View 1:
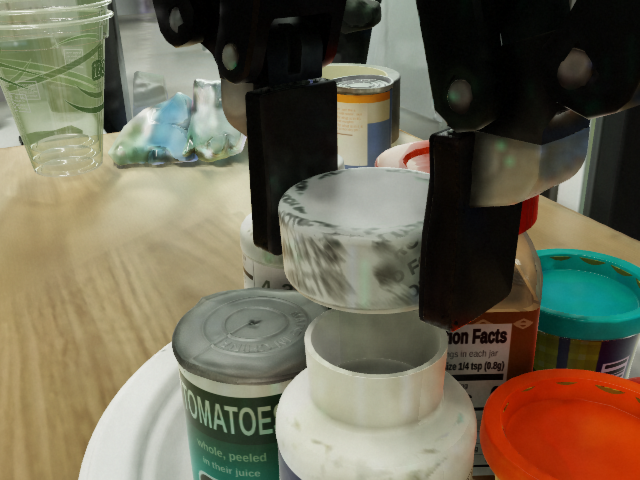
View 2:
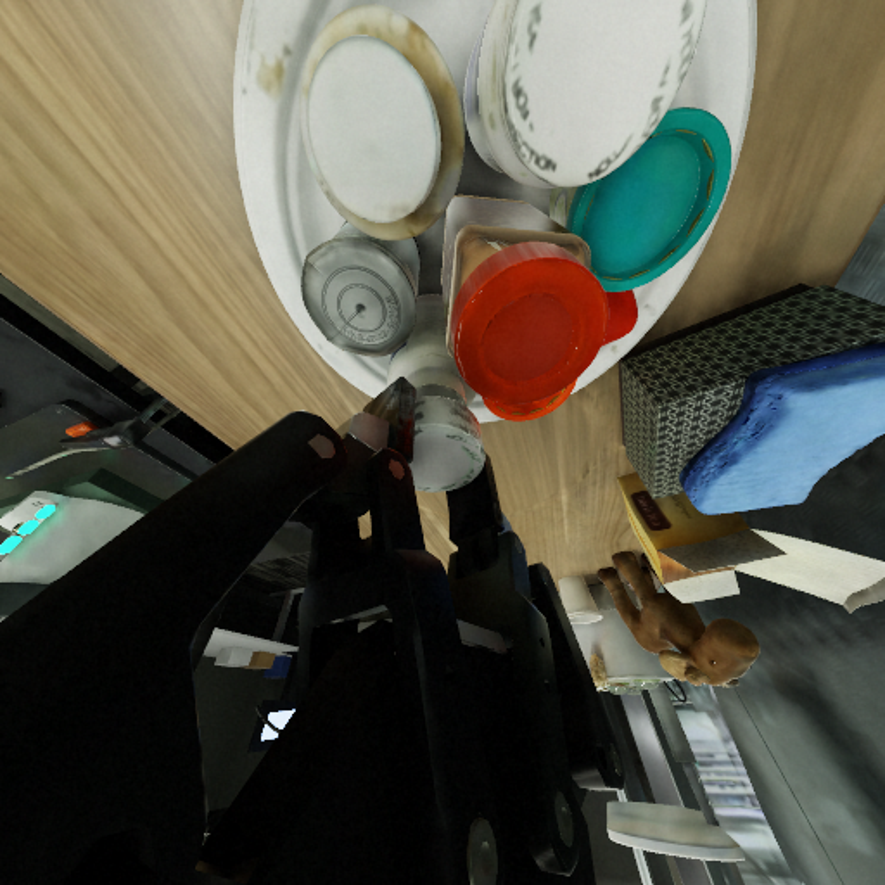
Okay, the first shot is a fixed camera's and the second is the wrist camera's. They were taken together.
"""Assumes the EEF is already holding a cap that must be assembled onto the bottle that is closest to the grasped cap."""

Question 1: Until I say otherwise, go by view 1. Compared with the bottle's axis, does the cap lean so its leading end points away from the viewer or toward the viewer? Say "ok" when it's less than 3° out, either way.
ok
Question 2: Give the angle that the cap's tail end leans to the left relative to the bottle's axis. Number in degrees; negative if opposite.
1
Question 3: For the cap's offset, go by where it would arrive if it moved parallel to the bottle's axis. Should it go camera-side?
Yes.
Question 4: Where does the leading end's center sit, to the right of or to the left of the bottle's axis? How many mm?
0 mm
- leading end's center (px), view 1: [374, 271]
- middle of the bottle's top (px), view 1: [375, 335]
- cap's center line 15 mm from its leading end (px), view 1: [374, 206]
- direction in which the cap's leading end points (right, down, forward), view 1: [0.04, 0.90, 0.43]
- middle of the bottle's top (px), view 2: [433, 413]
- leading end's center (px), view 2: [433, 430]
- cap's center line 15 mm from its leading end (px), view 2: [432, 459]
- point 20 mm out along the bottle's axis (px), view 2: [433, 445]
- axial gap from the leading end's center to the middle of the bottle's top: 14 mm
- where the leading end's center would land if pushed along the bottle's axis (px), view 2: [433, 408]
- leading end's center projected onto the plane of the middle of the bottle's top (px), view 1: [374, 329]
